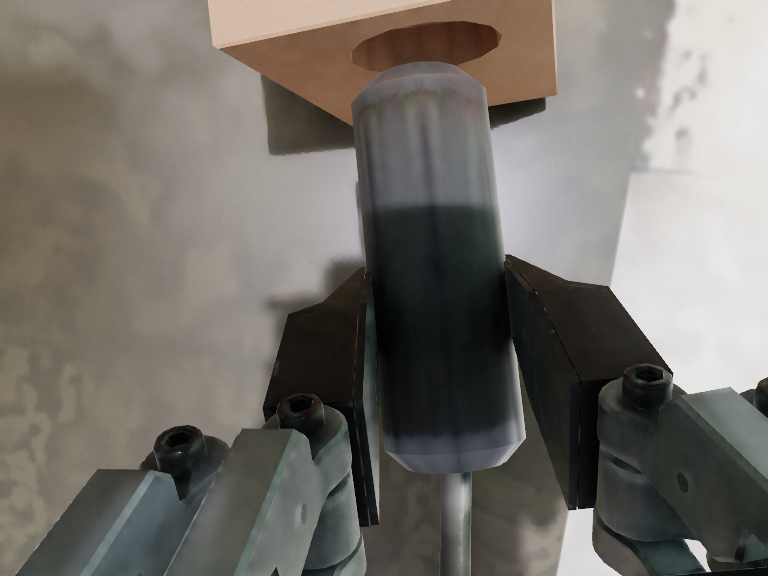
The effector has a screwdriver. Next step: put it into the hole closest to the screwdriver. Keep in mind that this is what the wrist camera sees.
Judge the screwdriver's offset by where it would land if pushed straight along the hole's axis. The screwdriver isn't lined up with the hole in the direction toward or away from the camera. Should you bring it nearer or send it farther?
Farther
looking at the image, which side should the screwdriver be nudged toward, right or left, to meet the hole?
right
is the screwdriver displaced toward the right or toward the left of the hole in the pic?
toward the left
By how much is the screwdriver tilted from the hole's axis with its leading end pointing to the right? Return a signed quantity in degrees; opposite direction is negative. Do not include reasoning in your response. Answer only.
1
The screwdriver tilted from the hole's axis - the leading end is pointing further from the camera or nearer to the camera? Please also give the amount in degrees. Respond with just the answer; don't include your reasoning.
further, 7°
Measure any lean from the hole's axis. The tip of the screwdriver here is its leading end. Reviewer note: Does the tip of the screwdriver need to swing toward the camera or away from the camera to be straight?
The tip needs to swing 7° toward the camera.
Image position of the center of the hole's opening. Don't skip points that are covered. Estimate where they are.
[425, 49]
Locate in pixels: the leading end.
[416, 80]
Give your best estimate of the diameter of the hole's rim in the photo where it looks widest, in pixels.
153 px
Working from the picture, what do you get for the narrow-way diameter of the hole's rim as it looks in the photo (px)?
48 px
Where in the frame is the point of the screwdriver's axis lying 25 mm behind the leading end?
[427, 200]
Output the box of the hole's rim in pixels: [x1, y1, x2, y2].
[351, 21, 502, 72]
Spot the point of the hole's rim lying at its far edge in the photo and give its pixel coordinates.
[426, 71]
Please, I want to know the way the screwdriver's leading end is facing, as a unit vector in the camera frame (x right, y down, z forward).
[-0.08, -0.99, 0.08]
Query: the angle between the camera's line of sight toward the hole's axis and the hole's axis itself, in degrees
73°
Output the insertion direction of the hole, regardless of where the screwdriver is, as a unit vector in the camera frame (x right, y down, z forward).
[-0.10, -0.99, -0.03]
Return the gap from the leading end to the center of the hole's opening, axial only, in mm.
7 mm
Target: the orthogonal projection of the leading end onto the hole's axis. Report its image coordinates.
[428, 85]
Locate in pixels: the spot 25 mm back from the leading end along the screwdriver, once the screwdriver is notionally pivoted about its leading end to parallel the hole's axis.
[429, 202]
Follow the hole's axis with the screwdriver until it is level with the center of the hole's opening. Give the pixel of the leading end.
[413, 43]
